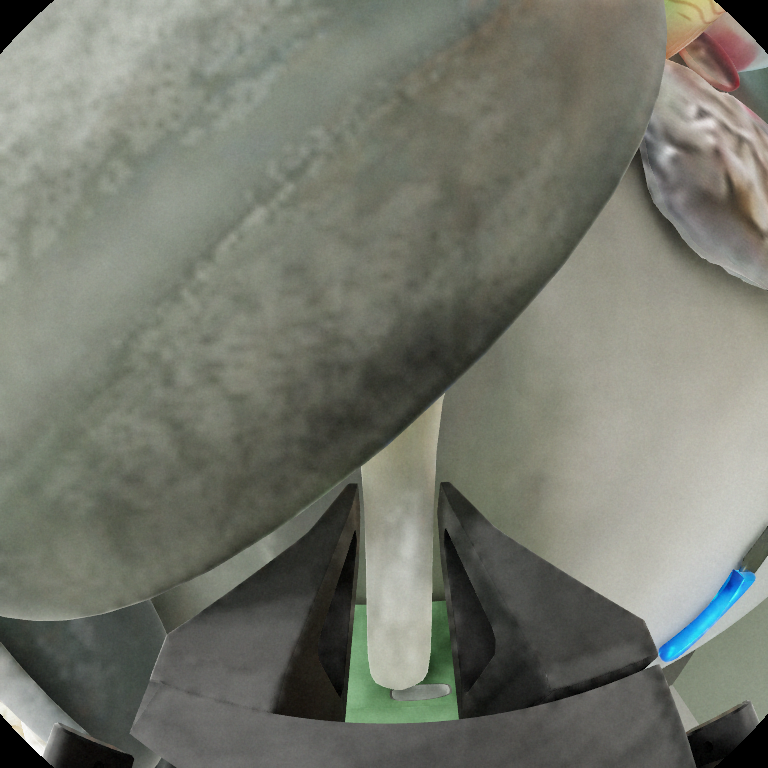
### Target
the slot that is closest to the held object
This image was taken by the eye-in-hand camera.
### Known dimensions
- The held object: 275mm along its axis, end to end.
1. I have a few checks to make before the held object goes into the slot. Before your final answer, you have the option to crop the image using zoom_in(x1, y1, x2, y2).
zoom_in(310, 560, 500, 750)
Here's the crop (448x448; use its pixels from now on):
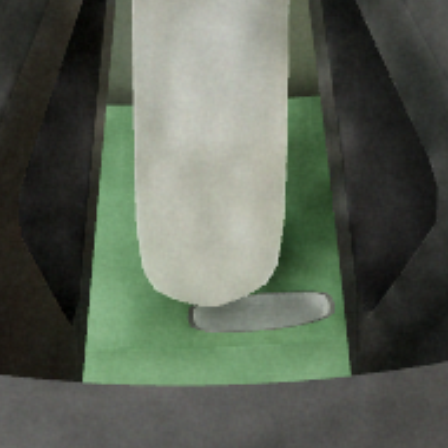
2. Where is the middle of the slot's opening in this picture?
(261, 311)
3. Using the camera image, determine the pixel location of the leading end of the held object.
(210, 291)
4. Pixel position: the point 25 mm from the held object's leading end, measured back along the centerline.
(210, 223)
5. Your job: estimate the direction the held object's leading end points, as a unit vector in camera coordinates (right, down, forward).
[0.02, 0.99, 0.15]
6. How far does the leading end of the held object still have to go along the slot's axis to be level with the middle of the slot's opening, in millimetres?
3.4 mm
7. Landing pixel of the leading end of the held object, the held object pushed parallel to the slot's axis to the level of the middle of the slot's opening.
(210, 299)
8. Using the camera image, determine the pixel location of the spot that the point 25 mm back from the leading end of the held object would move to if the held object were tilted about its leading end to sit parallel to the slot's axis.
(209, 224)
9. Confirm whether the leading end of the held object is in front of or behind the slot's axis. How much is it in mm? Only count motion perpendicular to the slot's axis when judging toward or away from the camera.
3.1 mm behind
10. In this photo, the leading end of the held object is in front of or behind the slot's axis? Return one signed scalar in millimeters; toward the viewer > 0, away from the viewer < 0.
-3.1
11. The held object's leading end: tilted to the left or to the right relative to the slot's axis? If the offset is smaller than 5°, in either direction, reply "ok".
ok
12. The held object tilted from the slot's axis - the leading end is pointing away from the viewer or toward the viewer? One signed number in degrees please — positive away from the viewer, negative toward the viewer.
-1
